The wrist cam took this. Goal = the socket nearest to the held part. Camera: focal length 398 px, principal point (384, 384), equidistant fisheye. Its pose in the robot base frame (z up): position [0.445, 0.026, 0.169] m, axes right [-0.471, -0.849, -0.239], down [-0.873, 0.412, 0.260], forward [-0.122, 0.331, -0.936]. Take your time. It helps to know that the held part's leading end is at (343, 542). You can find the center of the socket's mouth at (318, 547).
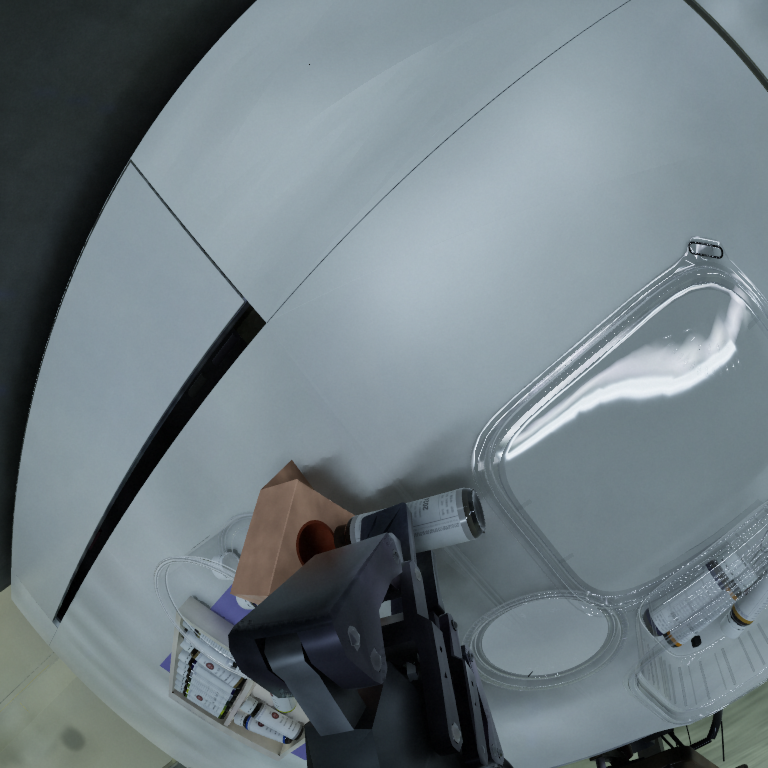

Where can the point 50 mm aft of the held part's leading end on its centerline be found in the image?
(437, 521)
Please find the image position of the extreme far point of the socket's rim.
(335, 545)
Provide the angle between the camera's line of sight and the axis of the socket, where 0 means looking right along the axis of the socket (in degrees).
43 degrees
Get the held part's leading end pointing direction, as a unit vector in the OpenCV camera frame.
[-0.89, 0.34, 0.31]
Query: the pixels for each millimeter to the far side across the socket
1.5
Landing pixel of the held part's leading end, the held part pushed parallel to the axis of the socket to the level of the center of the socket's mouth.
(336, 543)
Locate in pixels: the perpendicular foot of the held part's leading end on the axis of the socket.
(325, 547)
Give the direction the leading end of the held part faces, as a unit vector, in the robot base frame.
[0.09, 1.00, 0.01]
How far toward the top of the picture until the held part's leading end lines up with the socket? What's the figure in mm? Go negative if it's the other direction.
-1.0
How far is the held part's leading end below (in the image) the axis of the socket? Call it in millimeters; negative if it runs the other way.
-1.0
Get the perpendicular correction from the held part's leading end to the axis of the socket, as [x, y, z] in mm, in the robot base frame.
[6.5, 2.3, 11.5]
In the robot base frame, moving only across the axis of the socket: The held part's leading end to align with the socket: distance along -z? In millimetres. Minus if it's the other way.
-11.5
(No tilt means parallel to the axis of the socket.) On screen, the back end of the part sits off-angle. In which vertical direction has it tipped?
Up
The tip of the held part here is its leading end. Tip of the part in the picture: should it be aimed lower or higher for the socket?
higher
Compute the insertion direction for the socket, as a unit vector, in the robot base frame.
[0.00, 0.98, -0.20]
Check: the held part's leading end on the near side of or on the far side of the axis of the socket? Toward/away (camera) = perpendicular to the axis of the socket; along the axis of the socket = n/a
far side
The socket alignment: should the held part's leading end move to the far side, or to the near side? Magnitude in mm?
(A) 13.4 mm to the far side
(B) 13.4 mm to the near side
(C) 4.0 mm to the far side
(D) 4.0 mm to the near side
B
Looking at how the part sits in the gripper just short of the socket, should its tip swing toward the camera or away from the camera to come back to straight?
Its tip should swing 13° away from the camera.
